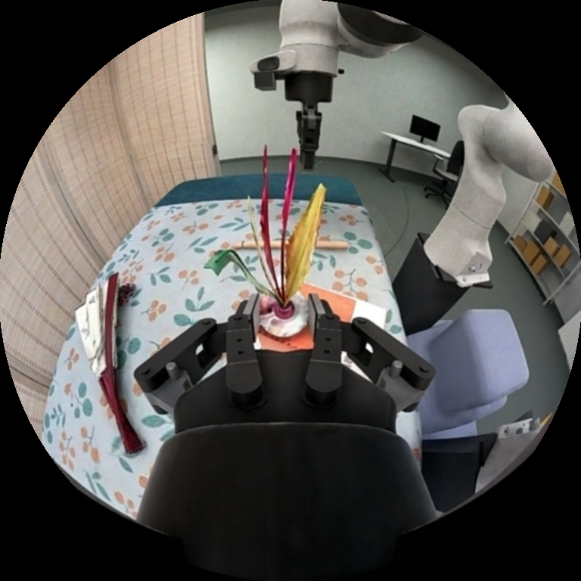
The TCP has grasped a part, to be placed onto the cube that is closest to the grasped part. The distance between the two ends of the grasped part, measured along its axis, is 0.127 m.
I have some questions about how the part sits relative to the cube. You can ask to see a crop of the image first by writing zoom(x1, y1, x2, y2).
zoom(70, 100, 400, 430)
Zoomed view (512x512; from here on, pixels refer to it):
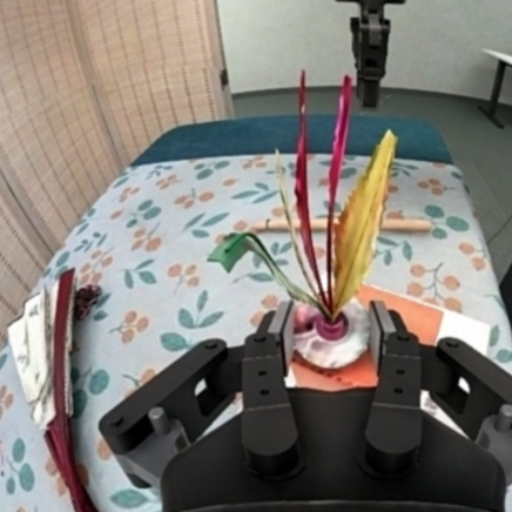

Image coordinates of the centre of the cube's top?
x=371, y=334

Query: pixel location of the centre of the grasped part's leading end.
x=333, y=333

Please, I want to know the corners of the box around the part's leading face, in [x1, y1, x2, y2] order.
[297, 300, 369, 369]

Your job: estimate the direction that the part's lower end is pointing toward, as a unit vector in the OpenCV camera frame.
[-0.02, 0.46, 0.89]

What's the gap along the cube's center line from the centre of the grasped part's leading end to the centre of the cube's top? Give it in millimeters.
10.2 mm

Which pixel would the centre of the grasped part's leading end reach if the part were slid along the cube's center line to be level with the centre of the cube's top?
x=334, y=342

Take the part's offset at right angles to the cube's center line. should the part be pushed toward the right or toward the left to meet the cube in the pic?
toward the right

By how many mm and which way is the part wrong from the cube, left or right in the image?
21.0 mm left

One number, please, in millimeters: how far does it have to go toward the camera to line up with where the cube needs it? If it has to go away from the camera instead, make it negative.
-7.0 mm

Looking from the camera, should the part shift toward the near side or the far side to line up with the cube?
Far side

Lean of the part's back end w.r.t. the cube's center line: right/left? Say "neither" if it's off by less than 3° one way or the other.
neither

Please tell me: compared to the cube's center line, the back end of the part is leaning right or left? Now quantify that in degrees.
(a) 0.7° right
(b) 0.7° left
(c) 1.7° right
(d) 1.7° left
c

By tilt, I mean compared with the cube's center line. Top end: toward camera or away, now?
toward

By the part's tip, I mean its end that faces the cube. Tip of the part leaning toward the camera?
No

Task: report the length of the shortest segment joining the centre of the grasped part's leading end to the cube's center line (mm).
22.1 mm
